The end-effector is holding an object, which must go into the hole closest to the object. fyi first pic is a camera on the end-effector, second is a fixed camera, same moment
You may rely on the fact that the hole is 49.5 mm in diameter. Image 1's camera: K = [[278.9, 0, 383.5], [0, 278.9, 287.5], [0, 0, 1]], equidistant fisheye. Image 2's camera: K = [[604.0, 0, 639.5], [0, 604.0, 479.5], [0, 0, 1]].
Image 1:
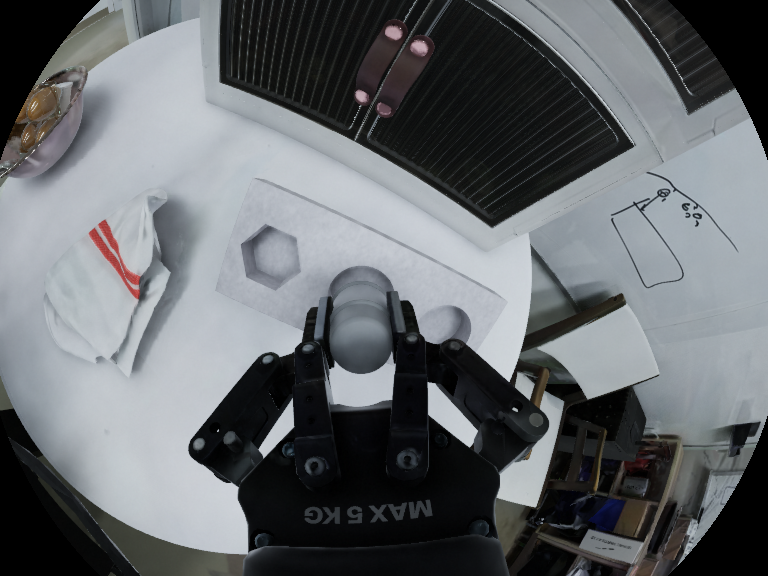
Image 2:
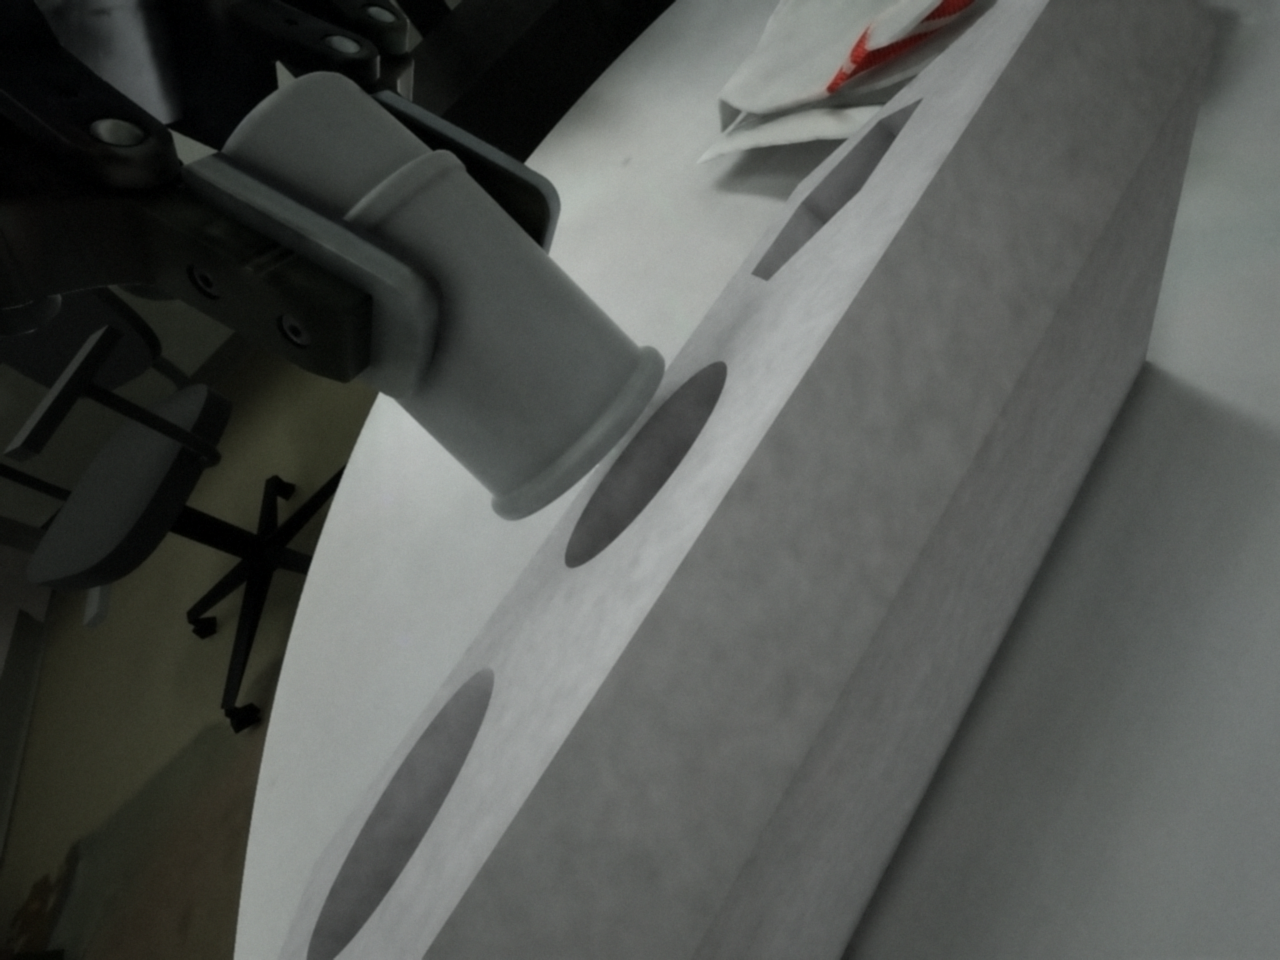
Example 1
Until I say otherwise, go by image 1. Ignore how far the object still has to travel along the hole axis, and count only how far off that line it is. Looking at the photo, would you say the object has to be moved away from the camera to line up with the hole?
No

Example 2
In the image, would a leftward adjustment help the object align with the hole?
No

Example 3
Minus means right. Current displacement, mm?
0.7 mm

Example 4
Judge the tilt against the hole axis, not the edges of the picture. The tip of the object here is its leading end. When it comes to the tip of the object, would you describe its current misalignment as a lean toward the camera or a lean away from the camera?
Away

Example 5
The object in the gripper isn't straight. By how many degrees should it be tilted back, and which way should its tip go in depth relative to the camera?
11.4°, tip toward the camera
